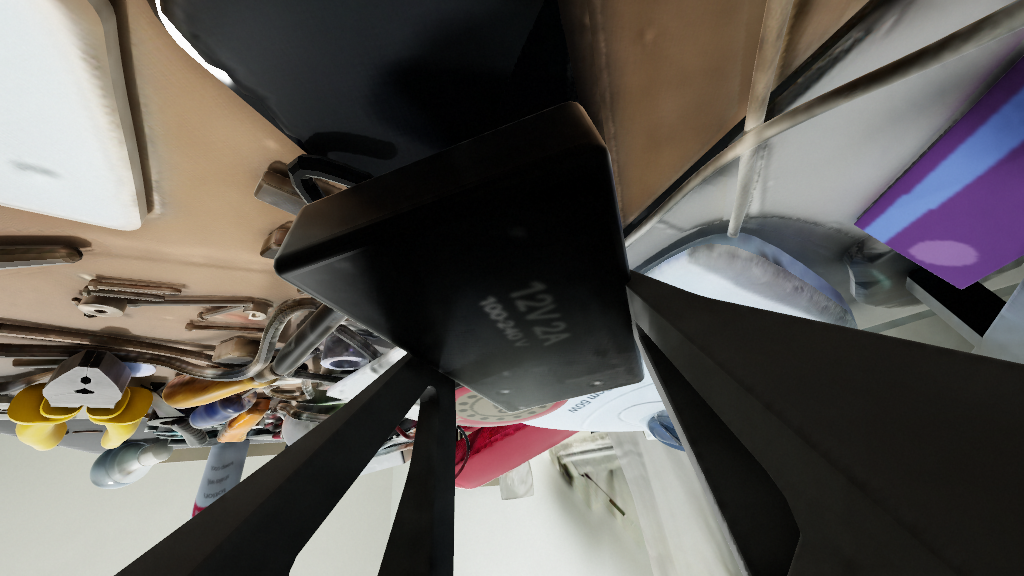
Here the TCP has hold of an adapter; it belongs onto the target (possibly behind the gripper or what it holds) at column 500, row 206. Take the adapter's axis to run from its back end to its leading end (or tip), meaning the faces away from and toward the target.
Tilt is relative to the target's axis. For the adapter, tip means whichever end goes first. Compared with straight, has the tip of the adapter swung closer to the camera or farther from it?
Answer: farther
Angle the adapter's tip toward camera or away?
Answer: toward
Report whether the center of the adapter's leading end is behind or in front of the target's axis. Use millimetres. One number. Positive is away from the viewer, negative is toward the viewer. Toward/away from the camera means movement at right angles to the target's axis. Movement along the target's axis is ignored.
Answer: 0.0
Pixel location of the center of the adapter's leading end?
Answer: [513, 287]
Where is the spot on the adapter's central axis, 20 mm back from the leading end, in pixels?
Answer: [522, 345]
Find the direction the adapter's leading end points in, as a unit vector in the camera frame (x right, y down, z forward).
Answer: [-0.11, -0.77, 0.63]
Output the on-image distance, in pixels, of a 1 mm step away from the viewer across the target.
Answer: 2.0
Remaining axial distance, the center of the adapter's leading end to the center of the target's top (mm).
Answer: 33.1 mm
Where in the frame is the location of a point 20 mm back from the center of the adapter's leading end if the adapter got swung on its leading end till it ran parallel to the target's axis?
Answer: [522, 350]
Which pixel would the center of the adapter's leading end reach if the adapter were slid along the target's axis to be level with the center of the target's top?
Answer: [501, 206]
